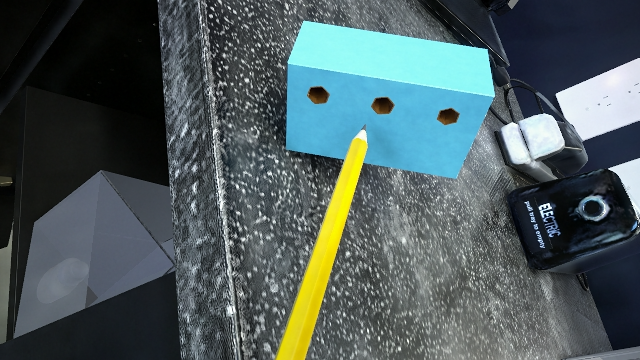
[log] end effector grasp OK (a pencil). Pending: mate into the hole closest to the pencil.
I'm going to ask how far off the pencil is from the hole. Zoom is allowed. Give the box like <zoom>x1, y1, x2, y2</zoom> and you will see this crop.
<zoom>320, 70, 430, 180</zoom>
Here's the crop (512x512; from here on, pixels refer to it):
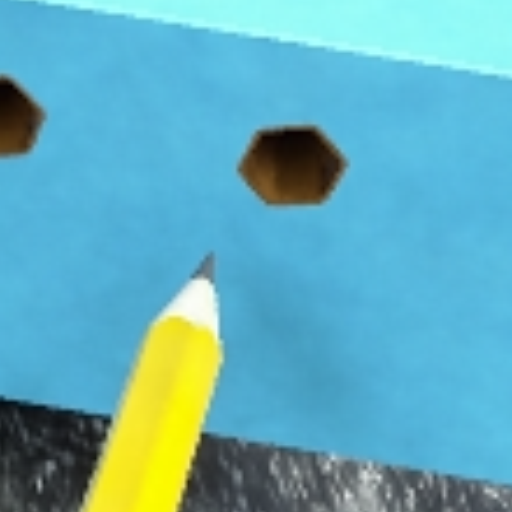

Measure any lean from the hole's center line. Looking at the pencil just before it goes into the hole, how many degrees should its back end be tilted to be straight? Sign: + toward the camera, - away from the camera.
-7.4°

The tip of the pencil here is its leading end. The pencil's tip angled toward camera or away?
away

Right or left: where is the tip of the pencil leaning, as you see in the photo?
right

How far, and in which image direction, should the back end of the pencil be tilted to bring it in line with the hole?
5.1° to the right

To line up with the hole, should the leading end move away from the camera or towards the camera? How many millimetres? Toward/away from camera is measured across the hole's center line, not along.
Towards, 5.7 mm

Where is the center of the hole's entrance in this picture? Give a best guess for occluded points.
[291, 166]

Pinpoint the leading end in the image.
[211, 255]

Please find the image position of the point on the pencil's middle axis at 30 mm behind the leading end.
[144, 460]

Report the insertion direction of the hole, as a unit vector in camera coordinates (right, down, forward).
[0.17, -0.73, 0.66]

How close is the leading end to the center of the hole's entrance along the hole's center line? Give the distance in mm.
6.5 mm

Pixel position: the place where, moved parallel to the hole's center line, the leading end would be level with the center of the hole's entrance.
[218, 209]

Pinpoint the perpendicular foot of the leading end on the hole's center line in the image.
[286, 213]

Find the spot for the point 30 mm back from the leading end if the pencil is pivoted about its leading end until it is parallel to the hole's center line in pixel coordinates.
[174, 501]
